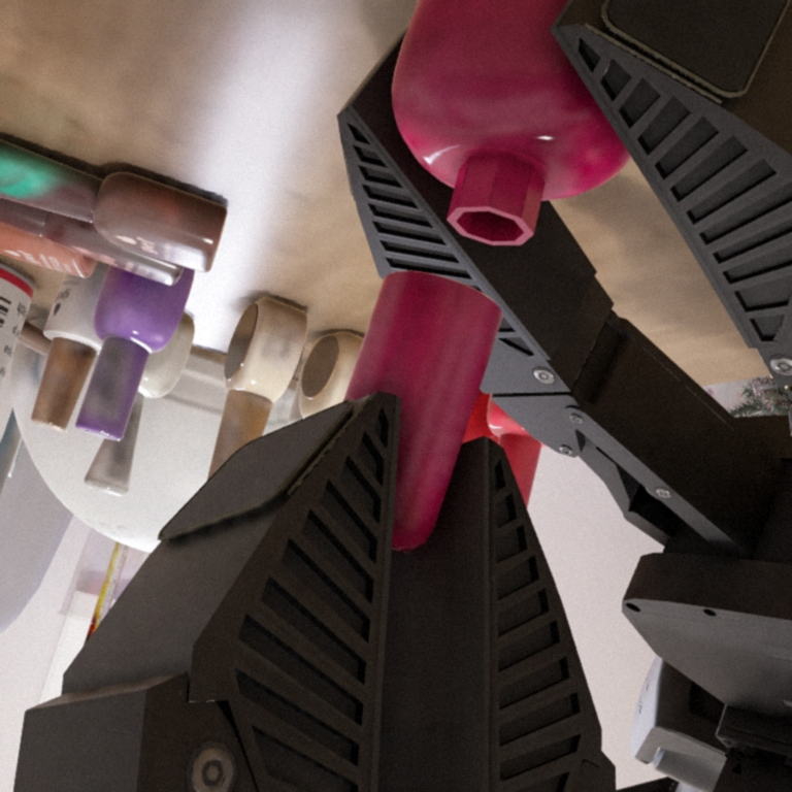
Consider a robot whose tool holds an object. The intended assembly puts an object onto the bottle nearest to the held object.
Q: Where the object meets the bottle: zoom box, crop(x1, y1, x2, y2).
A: crop(200, 130, 610, 540)
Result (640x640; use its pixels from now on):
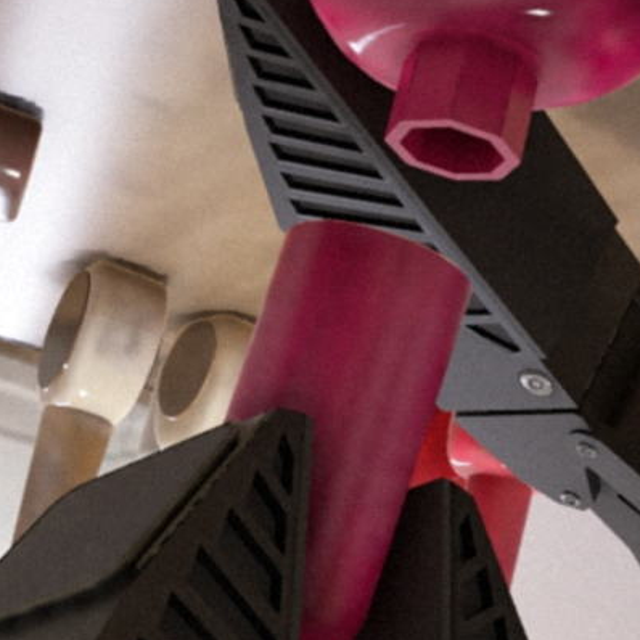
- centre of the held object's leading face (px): (381, 257)
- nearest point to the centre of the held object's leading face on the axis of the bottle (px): (418, 289)
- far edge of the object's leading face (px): (376, 282)

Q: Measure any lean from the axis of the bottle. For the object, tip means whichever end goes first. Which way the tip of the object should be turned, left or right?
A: It should be turned to the left.
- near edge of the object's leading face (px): (385, 228)
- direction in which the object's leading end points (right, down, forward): [0.31, -0.94, 0.16]
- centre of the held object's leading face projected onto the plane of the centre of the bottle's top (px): (416, 114)

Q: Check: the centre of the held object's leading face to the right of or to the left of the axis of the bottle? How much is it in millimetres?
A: 4.2 mm left

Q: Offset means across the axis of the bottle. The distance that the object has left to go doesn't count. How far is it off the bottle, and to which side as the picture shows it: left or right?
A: 4.2 mm to the left
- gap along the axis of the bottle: 14.7 mm
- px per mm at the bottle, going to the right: 10.2
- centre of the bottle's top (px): (452, 151)

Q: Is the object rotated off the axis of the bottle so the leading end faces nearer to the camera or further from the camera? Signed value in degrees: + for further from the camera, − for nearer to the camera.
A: -4

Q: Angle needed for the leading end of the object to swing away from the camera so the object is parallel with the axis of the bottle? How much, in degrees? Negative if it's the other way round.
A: +4
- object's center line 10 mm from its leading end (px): (347, 358)

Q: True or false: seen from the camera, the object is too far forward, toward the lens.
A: True

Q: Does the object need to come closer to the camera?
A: No.
